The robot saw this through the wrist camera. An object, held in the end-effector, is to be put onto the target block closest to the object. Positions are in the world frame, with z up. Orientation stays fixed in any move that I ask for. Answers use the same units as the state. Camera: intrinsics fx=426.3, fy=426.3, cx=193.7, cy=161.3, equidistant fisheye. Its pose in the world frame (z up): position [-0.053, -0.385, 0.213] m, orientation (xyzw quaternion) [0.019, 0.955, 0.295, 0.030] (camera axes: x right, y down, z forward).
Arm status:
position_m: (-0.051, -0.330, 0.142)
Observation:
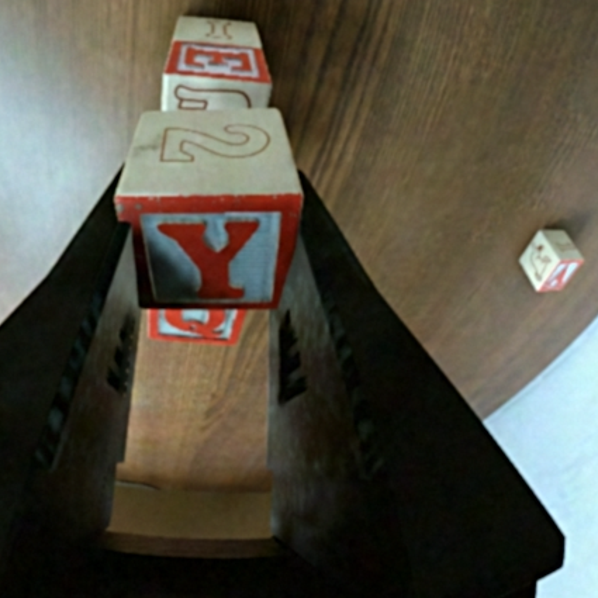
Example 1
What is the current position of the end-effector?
(-0.051, -0.330, 0.142)
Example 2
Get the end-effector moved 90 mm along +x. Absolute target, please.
(0.039, -0.330, 0.142)
